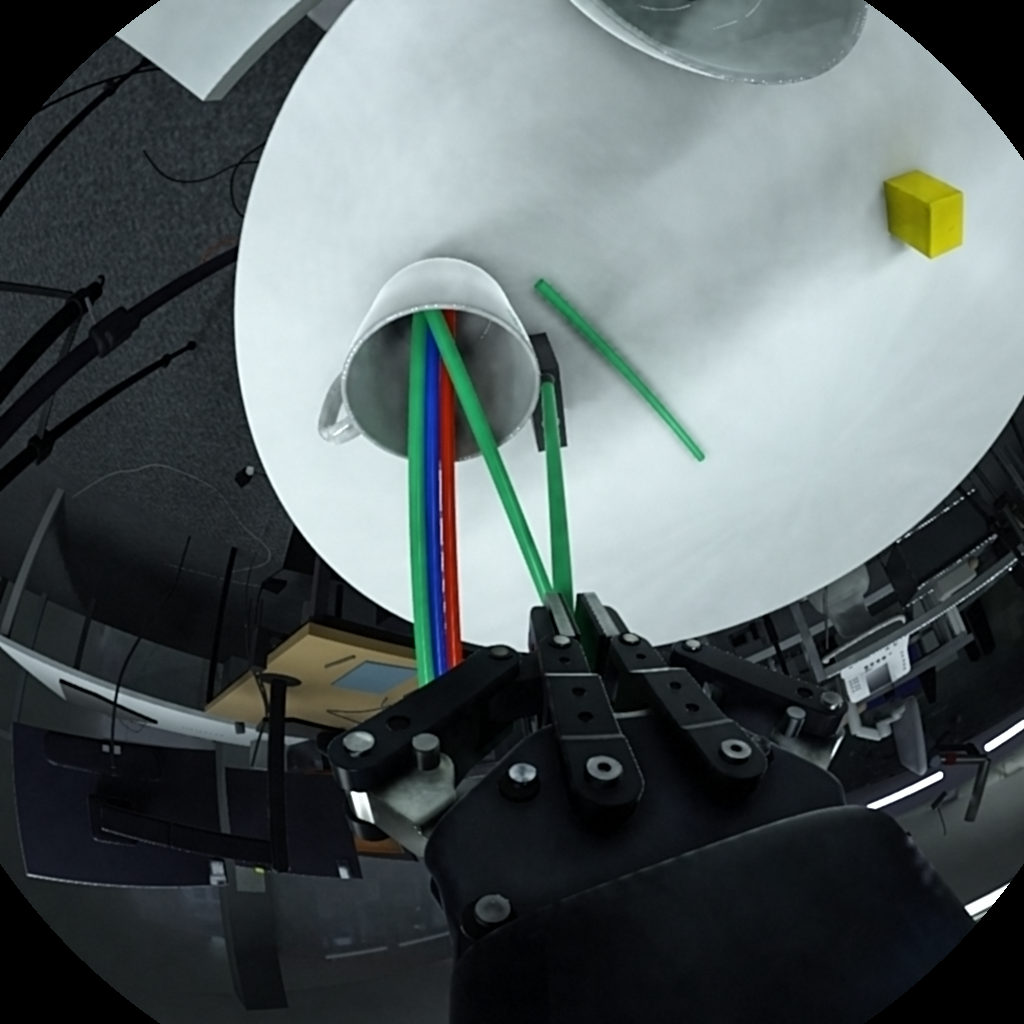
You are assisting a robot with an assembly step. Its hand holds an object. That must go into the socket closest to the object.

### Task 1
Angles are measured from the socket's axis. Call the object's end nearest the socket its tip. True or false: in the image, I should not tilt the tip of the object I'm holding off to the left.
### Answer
False
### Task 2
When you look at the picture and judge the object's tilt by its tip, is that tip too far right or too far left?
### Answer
The tip is too far right.
